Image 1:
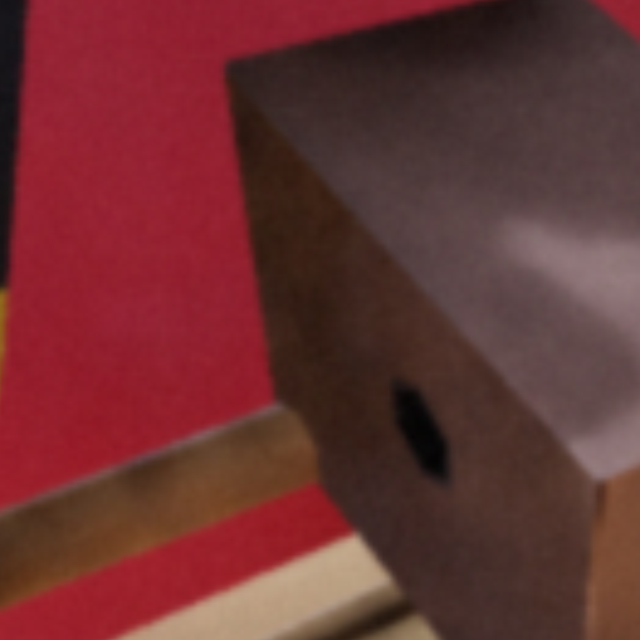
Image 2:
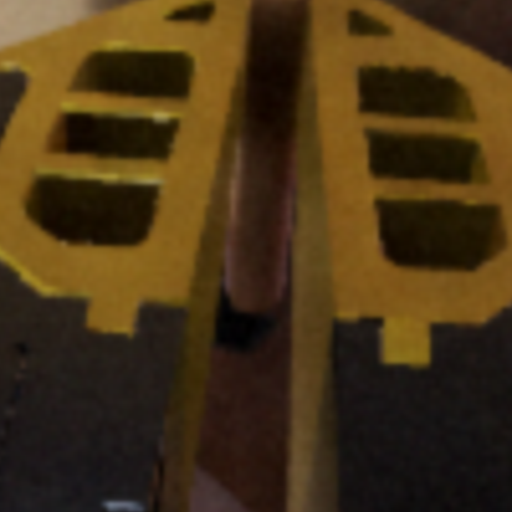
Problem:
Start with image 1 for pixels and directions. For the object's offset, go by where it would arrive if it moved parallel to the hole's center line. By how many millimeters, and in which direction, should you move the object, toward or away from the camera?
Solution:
1.4 mm toward the camera
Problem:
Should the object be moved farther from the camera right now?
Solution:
No
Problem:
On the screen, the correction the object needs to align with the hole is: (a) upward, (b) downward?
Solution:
(b) downward
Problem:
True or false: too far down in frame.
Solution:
False
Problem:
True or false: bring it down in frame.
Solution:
True
